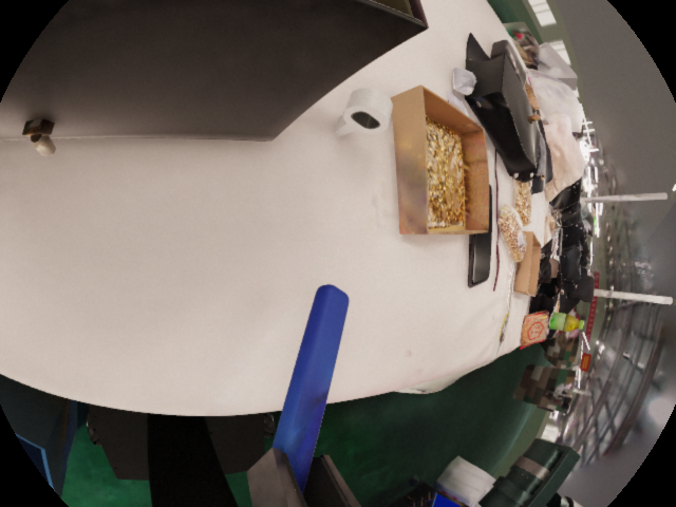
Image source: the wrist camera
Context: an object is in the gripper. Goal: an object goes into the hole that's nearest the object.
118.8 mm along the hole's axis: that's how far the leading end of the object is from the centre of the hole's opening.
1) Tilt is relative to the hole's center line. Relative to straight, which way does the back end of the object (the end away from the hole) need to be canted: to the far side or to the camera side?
Far side
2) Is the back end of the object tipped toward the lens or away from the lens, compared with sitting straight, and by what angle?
Toward the lens, 28.6°
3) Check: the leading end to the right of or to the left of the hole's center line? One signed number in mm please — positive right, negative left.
+9
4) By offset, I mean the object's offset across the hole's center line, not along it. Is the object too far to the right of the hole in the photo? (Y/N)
Y
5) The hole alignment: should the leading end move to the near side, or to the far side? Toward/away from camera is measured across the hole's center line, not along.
far side
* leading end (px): (334, 288)
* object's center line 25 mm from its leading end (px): (324, 329)
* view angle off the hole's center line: 52.6 degrees
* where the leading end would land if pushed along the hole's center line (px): (379, 118)
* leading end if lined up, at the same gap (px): (319, 284)
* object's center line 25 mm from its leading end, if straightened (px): (323, 330)
